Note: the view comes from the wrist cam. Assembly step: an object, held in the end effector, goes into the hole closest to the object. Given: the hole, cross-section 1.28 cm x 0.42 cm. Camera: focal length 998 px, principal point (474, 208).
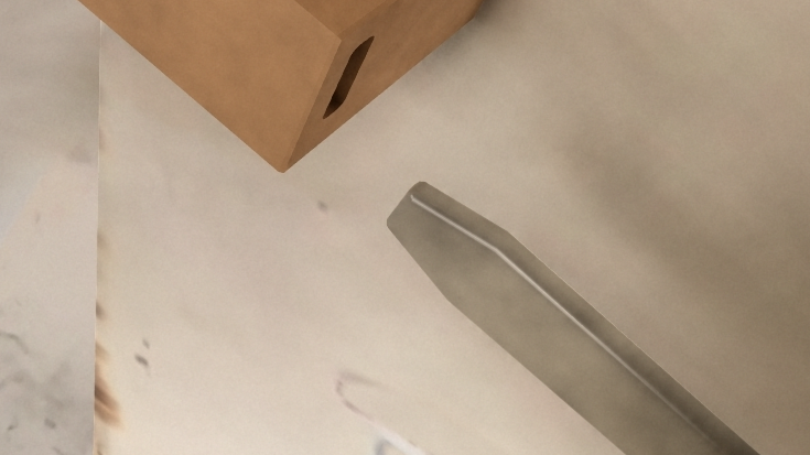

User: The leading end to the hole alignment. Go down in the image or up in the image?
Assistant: Up
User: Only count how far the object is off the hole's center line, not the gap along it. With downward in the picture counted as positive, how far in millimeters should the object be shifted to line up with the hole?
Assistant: -6.3 mm
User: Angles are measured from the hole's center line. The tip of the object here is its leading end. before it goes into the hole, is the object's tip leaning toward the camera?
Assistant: yes
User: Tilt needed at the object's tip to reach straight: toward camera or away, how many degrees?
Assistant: Away, 4°
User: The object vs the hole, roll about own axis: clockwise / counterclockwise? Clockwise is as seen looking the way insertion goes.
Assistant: Clockwise
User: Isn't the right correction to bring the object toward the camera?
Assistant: No
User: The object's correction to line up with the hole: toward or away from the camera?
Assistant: Away
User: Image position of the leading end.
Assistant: (401, 200)
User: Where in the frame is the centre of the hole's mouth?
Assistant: (347, 78)
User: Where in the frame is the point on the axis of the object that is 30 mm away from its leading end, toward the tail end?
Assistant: (613, 386)
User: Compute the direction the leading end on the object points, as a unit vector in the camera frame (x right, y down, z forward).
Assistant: [-0.75, -0.66, 0.00]
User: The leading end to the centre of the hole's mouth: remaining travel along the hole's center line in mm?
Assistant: 13.6 mm
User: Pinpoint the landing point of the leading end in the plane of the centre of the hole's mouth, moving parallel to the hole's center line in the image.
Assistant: (304, 118)
